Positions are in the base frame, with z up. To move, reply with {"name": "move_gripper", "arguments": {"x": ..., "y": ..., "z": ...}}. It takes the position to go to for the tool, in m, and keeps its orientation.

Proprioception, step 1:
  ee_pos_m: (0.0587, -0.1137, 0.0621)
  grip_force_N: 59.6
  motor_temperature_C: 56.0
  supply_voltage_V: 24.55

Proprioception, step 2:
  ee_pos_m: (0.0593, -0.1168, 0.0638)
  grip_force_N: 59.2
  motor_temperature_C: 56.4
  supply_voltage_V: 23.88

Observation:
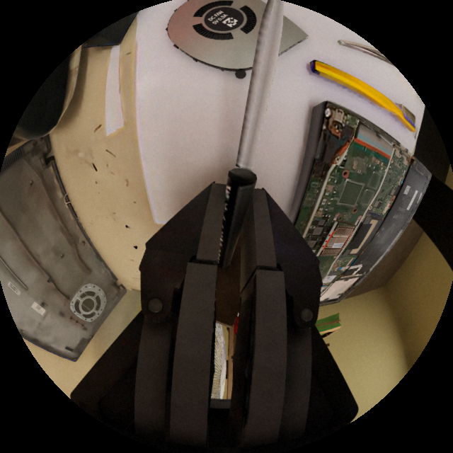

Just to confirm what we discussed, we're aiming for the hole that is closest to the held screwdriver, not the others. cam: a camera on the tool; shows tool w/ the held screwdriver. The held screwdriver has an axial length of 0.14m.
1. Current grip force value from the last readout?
59.2 N

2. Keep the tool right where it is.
{"name": "move_gripper", "arguments": {"x": 0.0593, "y": -0.1168, "z": 0.0638}}
